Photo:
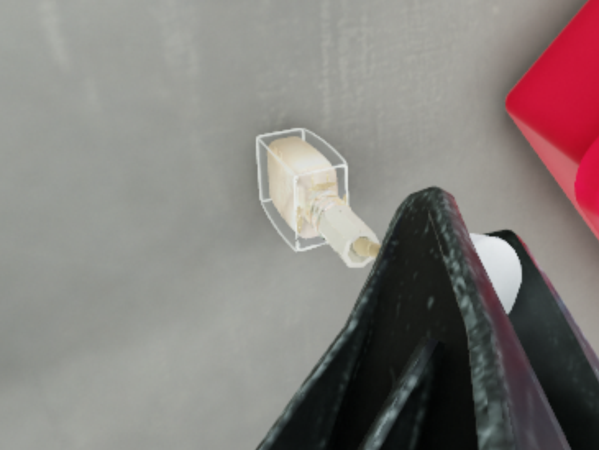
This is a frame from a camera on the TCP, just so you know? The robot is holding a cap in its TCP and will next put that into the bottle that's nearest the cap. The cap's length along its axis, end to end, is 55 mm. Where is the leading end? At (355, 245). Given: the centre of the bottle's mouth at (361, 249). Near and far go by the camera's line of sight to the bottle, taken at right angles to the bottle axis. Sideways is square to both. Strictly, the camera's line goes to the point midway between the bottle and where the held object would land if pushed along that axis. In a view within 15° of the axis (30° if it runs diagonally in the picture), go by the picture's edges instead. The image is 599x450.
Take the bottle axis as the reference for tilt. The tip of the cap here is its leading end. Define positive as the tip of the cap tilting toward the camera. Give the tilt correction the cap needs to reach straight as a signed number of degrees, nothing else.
17
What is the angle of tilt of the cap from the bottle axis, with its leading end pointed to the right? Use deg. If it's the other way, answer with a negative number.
-14
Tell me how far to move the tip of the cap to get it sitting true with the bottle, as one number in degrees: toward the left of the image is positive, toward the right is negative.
-14°
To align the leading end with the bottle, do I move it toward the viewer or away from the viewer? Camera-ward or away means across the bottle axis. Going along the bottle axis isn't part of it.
Away
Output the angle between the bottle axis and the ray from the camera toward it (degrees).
41°
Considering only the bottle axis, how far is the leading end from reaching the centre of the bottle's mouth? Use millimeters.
4 mm
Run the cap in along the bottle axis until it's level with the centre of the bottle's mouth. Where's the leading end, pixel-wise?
(349, 238)
